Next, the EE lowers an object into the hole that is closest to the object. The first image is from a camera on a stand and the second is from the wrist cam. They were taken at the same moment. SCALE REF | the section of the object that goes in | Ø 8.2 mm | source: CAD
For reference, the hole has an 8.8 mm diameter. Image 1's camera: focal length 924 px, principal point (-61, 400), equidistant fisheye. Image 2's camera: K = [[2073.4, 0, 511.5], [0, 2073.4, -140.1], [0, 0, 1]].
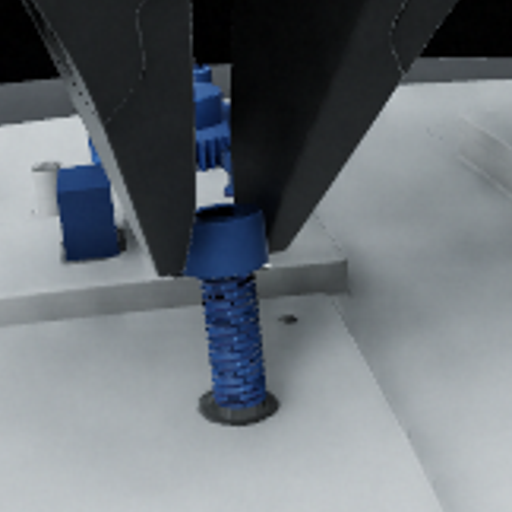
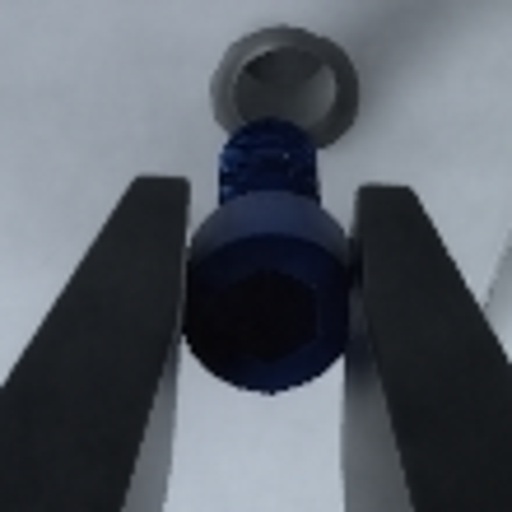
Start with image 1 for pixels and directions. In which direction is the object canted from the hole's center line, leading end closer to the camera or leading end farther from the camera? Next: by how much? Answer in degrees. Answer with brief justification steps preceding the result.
If it were straight, the object would be seen about 60° from end-on
It's seen about 67° from end-on
Its tail end leans 67 - 60 = 7° farther from the camera, so its leading end points closer to the camera
Final answer: Closer, 7 degrees
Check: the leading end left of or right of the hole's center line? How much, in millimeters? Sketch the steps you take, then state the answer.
Leading end at (240, 398), hole at (237, 404)
Gap along the axis ≈ 3.8 mm
Pushed straight in, it lands at (241, 419)
Its miss has a component of 3.0 px right
Scale that way ≈ 6.39 px/mm
Offset = 3.0 / 6.39 = 0.5 mm
Final answer: Right, 0.5 mm
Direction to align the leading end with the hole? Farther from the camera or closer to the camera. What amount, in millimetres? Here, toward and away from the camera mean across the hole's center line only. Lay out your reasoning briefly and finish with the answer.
Image 1: leading end at (240, 398), hole at (237, 404)
Image 2: leading end at (268, 160), hole at (285, 93)
Let g be the gap along the axis, d the offset away from image 1's camera, and s the offset to the right in image 1
s ≈ 0.5 mm
In image 1 it looks 1.0 mm out along the axis: 0.86 g + 0.51 d = 1.0
In image 2 it looks 5.6 mm out along the axis: 0.48 g - 0.79 d + 0.4 s = 5.6
Solving: g = 3.8 mm, d = -4.5 mm
Final answer: Farther, 4.5 mm
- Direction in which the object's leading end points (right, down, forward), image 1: [0.22, 0.91, 0.34]
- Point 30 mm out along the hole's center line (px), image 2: (292, 290)
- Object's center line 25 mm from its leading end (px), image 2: (268, 291)
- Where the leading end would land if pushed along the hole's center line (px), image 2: (267, 137)
